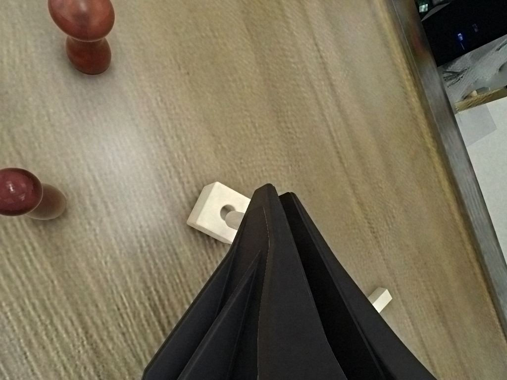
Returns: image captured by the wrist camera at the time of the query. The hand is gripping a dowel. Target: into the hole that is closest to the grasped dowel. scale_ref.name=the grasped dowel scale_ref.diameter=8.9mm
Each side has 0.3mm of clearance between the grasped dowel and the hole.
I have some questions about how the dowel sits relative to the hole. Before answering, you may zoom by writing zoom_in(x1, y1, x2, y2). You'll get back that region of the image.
zoom_in(170, 170, 270, 270)
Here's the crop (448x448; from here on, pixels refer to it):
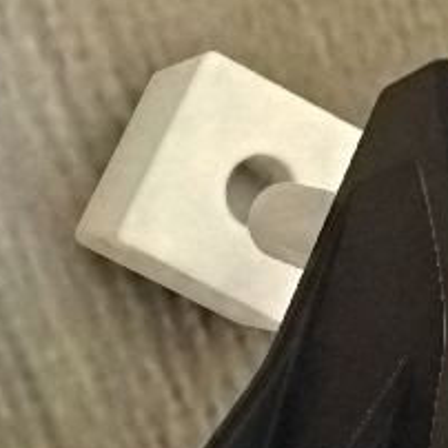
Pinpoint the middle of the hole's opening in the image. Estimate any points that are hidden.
[262, 192]
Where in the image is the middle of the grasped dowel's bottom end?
[284, 220]
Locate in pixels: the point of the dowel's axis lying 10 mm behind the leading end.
[312, 229]
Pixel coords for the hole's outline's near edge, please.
[225, 193]
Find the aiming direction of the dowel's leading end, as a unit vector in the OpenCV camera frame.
[-0.36, -0.01, 0.93]
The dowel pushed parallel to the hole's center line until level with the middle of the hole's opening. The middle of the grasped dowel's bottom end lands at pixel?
[212, 222]
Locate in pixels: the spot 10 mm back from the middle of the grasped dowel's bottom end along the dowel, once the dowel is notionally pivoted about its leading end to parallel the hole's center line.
[316, 219]
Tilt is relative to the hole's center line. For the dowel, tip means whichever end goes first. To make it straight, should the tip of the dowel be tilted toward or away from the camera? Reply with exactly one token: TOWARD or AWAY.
TOWARD
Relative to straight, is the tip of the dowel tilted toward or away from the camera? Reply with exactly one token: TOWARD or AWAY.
AWAY
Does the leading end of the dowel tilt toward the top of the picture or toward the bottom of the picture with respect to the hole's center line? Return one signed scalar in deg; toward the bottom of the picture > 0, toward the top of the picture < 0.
-5.6
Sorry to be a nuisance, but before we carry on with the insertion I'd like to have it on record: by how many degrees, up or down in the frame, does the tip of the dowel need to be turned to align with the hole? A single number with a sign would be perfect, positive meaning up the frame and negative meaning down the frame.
-5.6°
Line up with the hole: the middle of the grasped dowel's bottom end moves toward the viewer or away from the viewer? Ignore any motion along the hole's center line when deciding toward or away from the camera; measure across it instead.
away
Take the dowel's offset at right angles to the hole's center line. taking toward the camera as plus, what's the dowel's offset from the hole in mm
+7.1 mm
